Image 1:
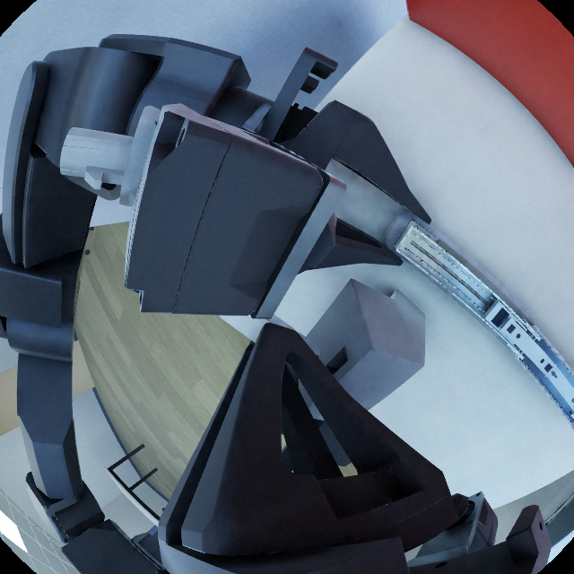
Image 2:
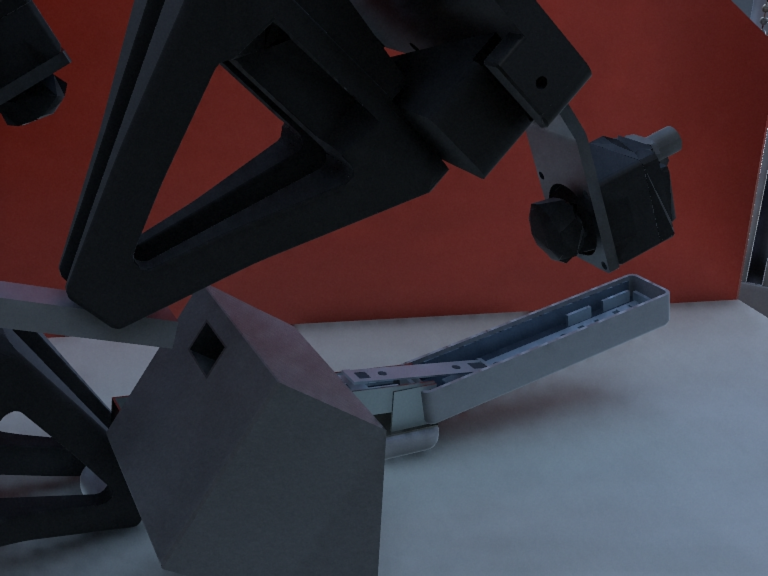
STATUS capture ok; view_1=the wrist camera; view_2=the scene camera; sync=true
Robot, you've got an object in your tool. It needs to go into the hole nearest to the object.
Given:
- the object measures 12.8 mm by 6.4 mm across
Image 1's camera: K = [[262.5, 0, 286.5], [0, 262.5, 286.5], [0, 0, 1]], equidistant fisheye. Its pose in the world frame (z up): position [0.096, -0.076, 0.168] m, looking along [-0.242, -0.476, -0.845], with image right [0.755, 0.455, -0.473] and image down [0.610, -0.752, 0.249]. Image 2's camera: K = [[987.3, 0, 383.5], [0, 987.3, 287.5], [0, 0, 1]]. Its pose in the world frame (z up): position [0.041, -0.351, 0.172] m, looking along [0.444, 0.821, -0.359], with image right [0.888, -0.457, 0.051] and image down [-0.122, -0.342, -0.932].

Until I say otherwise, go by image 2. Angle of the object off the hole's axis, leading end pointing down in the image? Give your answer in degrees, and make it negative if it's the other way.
-16

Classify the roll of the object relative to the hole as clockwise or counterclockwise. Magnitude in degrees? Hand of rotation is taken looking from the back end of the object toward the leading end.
Counterclockwise, 4 deg

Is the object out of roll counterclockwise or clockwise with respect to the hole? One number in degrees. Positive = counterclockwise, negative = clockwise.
+4

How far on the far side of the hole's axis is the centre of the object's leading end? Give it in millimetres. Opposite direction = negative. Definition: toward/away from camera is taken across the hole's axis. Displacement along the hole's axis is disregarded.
-2.2

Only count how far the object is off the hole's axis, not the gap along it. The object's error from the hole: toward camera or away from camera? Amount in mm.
Toward camera, 2.2 mm.

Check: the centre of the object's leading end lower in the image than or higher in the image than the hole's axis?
Higher

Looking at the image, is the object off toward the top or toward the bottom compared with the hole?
It's off toward the top of the image.

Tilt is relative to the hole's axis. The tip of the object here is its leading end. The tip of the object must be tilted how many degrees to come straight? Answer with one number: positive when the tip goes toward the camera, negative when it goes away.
-9°

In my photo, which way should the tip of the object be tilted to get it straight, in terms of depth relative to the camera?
Away from the camera
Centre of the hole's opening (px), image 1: (336, 363)
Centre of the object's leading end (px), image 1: (311, 360)
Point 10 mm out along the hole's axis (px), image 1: (317, 356)
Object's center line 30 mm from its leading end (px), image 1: (252, 319)
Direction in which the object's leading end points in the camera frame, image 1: [0.81, 0.58, 0.02]
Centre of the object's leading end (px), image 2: (169, 326)
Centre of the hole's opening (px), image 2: (206, 348)
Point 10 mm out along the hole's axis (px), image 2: (171, 332)
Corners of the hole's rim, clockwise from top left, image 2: (206, 322), (224, 347), (206, 375), (189, 349)
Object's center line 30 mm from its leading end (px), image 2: (32, 308)
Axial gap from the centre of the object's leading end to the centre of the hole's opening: 12.1 mm
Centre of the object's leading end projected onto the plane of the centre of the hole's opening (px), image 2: (212, 345)
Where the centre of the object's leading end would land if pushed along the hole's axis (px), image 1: (334, 368)

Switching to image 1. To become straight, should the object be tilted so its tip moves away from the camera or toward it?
It should be tilted so its tip moves away from the camera.

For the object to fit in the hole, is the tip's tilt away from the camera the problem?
No
